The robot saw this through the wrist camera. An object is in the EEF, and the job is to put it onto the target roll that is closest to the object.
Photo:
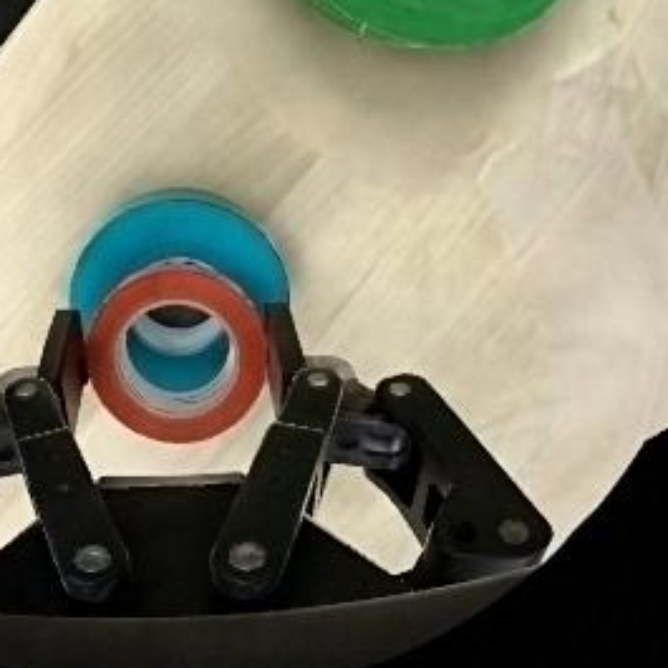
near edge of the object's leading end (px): (181, 260)
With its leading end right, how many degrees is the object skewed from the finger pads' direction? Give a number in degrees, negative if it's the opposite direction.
1
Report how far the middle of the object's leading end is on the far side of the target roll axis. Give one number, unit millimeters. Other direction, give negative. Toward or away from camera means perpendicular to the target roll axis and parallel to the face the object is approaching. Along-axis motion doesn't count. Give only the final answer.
8.2
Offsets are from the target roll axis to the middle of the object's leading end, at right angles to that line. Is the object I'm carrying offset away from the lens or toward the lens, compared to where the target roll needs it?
It's offset away from the lens.
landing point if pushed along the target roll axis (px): (178, 331)
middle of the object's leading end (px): (178, 343)
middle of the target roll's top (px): (179, 308)
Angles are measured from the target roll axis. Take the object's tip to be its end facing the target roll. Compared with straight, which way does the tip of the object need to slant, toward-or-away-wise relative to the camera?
Toward the camera
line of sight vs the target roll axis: 23 deg
